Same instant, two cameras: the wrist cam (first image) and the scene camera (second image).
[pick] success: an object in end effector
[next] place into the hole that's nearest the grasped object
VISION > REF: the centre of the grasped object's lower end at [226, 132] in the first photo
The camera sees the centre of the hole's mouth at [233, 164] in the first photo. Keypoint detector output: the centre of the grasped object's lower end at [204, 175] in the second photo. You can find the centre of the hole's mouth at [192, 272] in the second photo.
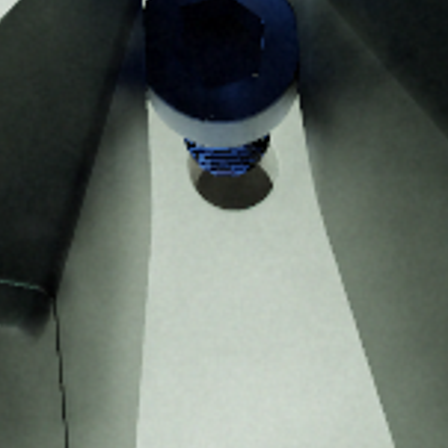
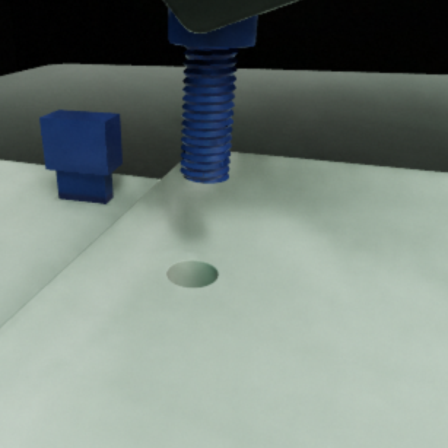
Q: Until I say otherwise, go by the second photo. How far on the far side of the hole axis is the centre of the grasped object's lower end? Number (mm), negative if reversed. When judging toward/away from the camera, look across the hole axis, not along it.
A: -0.5
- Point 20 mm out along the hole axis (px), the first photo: [229, 108]
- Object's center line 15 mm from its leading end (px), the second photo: [209, 79]
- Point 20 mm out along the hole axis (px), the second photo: [193, 166]
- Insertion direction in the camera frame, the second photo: [0.00, 0.91, 0.40]
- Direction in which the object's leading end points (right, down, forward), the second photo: [-0.03, 0.91, 0.41]
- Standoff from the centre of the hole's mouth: 18.7 mm
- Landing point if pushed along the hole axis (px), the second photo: [202, 274]
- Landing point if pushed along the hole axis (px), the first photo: [229, 182]

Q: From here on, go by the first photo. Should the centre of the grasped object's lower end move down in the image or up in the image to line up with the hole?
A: Up

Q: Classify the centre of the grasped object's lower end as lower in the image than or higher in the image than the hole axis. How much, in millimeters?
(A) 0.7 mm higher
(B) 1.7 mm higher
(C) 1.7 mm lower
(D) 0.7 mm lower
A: C
